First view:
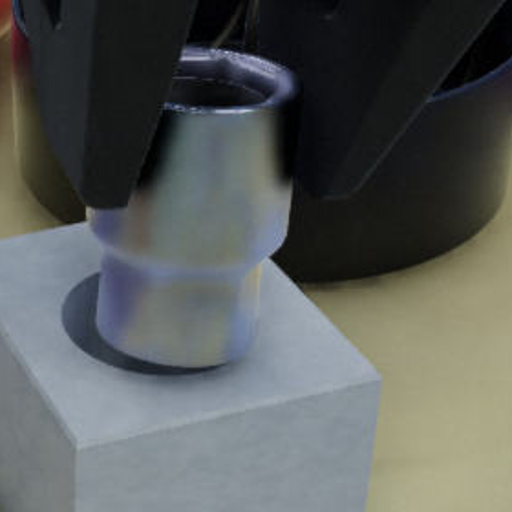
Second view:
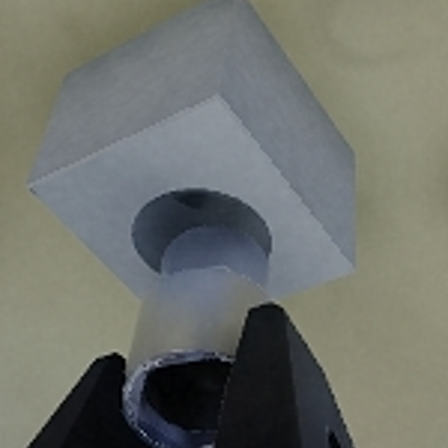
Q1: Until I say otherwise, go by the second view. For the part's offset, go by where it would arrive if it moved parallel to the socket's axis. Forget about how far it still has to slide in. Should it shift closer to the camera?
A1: Yes

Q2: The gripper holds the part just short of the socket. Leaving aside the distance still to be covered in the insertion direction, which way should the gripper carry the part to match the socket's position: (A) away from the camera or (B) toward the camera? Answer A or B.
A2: B

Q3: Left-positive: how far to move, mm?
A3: 2 mm

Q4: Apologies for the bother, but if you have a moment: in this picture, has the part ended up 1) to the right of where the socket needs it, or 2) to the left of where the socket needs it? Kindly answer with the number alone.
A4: 1

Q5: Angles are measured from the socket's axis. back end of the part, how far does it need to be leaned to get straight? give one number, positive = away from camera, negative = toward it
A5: +9°
